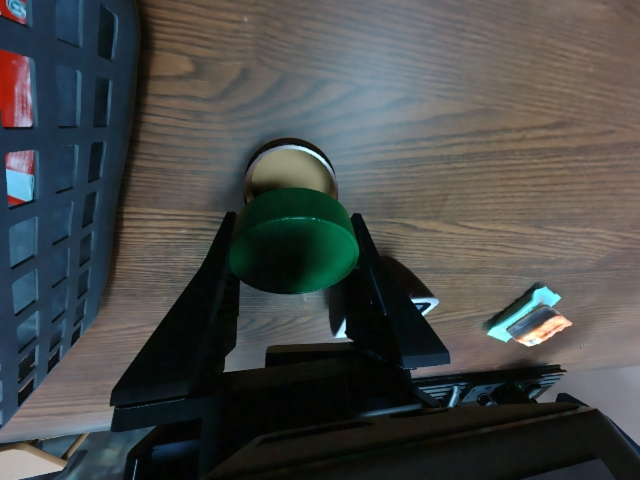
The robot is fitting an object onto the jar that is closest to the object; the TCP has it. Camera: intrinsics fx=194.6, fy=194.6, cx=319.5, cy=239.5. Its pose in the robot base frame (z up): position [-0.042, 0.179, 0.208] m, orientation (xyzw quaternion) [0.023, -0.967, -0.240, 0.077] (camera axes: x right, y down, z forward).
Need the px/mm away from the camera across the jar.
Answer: 1.6
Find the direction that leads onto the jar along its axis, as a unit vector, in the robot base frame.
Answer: [0.00, 0.00, -1.00]
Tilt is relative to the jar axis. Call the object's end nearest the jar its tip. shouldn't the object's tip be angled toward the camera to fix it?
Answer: no
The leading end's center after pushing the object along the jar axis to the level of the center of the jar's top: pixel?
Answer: (294, 224)
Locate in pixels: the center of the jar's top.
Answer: (292, 197)
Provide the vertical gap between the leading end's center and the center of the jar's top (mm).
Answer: 18
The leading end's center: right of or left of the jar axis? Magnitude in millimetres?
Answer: 0 mm
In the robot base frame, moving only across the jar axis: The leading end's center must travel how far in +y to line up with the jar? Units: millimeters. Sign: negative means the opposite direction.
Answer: -19
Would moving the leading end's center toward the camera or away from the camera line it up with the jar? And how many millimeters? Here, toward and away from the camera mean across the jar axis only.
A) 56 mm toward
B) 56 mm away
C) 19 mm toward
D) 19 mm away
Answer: C
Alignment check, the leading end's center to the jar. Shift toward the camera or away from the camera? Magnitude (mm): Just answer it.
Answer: 19 mm toward
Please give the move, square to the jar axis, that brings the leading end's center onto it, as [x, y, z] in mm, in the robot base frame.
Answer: [1.8, -18.5, 0.0]
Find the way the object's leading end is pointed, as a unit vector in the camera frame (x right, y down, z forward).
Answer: [-0.12, -0.74, 0.66]
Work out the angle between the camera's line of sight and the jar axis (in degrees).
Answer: 16
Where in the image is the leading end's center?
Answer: (295, 236)
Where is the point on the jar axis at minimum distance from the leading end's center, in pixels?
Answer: (292, 206)
